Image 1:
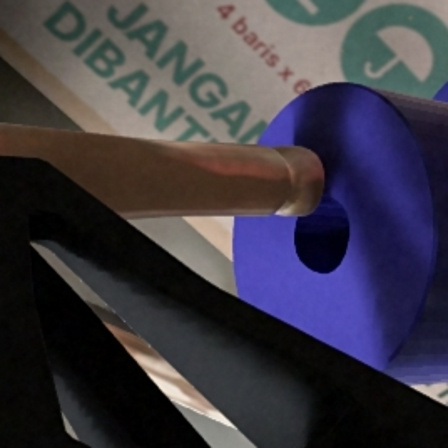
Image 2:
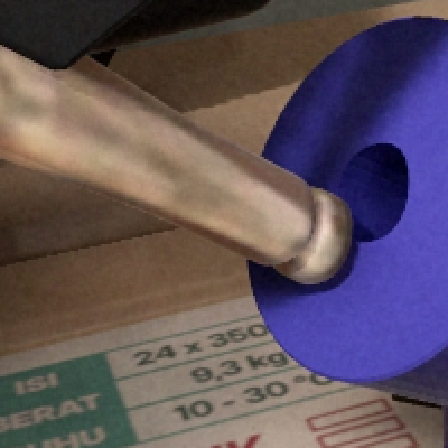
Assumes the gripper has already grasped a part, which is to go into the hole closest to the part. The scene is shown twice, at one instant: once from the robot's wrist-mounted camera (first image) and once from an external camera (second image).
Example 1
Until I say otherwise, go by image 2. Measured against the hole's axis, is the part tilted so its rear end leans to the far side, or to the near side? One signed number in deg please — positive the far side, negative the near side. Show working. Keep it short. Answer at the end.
If it were straight, the part would be seen about 47° from end-on
It's seen about 46° from end-on
Its rear end leans 47 - 46 = 1° to the near side, so its leading end points to the far side
Answer: -1

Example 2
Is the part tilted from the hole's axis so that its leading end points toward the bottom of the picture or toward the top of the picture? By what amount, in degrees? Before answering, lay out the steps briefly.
Leading end at [321, 240]
50 mm back along its center line: [82, 123]
If it were straight, that would be at [64, 155]
The difference has a component of 35.9 px toward the top of the picture
At about 7.47 px/mm, that's 35.9 / 7.47 = 4.8 mm
Its rear end leans asin(4.8 / 50) = 6° that way, so its leading end points toward the bottom of the picture
Answer: down, 6 degrees

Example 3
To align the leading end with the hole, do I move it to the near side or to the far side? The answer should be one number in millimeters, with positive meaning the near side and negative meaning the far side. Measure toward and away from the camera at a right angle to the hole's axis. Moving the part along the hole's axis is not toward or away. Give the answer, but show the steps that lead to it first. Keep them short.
Image 2: leading end at [321, 240], hole at [372, 192]
Image 1: leading end at [299, 180], hole at [321, 233]
Let g be the gap along the axis, d the offset away from image 2's camera, and s the offset downward in image 2
s ≈ 10.1 mm
In image 2 it looks 4.9 mm out along the axis: 0.71 g + 0.71 d - 0.03 s = 4.9
In image 1 it looks 4.9 mm out along the axis: 0.75 g - 0.4 d + 0.52 s = 4.9
Solving: g = 2.2 mm, d = 5.1 mm
Answer: 5.1

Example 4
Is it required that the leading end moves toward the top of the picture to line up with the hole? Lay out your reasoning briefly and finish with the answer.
Leading end at [321, 240], hole at [372, 192]
Gap along the axis ≈ 2.2 mm
Pushed straight in, it lands at [330, 244]
Its miss has a component of 62.9 px toward the bottom of the picture
Scale that way ≈ 6.24 px/mm
Offset = 62.9 / 6.24 = 10.1 mm
Answer: yes
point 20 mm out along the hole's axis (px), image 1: [238, 228]
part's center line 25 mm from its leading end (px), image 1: [199, 179]
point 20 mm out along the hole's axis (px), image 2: [283, 157]
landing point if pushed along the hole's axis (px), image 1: [308, 181]
